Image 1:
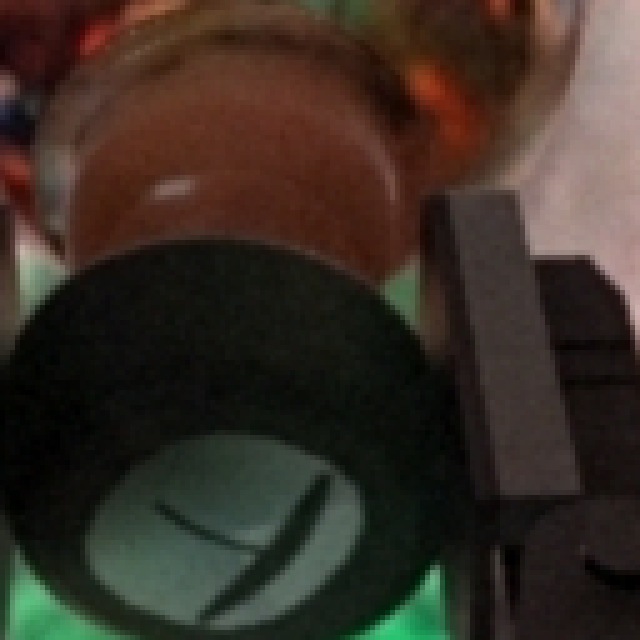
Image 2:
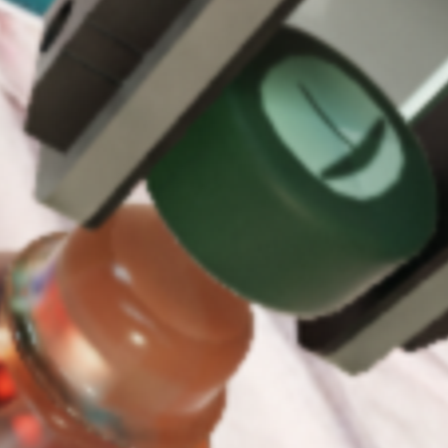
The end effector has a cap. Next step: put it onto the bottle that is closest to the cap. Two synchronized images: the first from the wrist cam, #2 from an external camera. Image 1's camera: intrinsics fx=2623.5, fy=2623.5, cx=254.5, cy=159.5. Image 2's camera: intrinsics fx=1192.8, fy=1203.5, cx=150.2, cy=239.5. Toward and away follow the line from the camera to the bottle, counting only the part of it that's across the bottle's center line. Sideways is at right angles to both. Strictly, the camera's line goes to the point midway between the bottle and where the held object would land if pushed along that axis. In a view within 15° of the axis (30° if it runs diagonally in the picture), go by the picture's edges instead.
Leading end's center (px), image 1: (220, 374)
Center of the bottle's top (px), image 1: (229, 284)
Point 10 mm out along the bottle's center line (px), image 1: (227, 363)
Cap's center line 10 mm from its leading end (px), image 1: (221, 474)
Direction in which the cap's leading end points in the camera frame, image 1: [-0.02, -0.64, 0.77]
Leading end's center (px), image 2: (241, 203)
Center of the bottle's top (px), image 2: (187, 267)
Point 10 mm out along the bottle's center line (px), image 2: (238, 214)
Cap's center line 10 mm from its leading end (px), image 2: (299, 152)
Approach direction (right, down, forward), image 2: [-0.56, 0.61, 0.56]
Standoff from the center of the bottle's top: 11.4 mm
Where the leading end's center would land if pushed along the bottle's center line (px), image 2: (183, 264)
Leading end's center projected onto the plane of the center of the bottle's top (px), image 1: (222, 283)
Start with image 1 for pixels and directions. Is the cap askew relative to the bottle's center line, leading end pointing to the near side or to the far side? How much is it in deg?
7° to the near side
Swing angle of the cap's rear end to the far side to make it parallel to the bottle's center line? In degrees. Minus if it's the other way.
-7
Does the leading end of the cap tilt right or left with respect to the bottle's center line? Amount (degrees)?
1° left
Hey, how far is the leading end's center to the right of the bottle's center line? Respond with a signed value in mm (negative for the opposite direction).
-0.5
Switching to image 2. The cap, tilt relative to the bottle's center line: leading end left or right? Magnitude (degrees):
4° left
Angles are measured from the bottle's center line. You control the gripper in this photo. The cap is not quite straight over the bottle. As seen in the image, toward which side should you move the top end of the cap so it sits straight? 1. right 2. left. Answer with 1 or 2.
2
